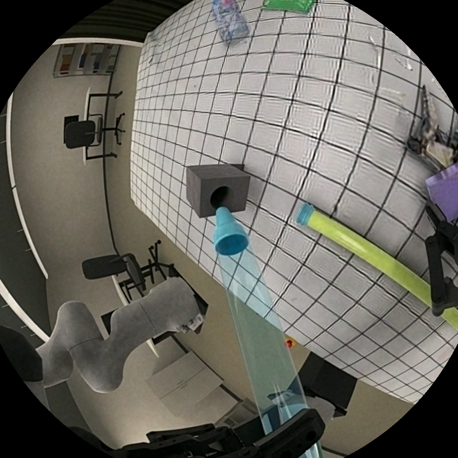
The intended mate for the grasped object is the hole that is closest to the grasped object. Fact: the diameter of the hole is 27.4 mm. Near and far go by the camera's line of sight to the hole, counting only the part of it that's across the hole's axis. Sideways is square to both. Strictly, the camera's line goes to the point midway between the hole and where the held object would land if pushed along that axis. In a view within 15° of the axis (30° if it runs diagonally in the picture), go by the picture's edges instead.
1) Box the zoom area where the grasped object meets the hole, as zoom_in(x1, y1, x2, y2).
zoom_in(170, 170, 300, 300)
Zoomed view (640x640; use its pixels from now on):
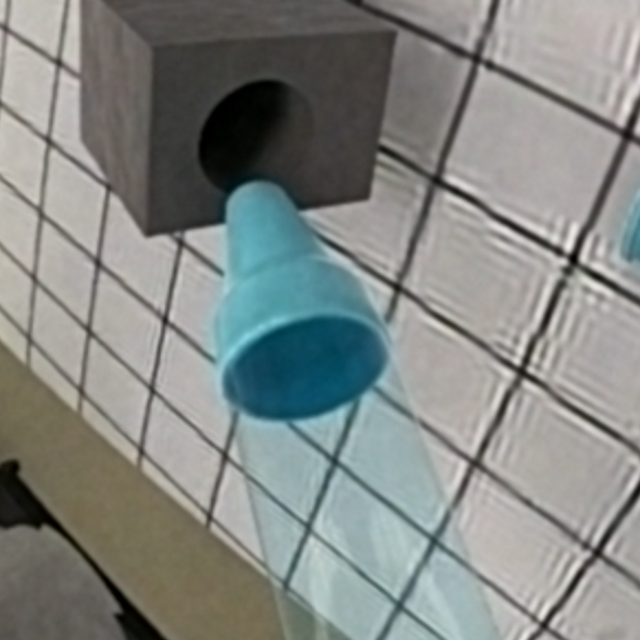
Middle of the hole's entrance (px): [257, 139]
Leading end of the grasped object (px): [255, 201]
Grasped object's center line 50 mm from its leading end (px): [313, 391]
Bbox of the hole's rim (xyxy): [198, 79, 313, 195]
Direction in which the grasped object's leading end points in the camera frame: [-0.23, -0.72, 0.66]
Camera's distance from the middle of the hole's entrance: 18.5 cm
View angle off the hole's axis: 36°
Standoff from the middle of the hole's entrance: 8.6 mm
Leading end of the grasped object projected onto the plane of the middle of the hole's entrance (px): [238, 183]
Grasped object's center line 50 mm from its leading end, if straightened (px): [382, 341]
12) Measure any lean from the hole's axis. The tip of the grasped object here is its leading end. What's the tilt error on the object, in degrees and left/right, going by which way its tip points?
17° right
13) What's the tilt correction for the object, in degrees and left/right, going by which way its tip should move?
17° left
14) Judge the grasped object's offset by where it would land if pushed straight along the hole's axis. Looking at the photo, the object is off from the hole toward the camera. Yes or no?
No
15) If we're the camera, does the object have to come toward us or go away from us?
toward us
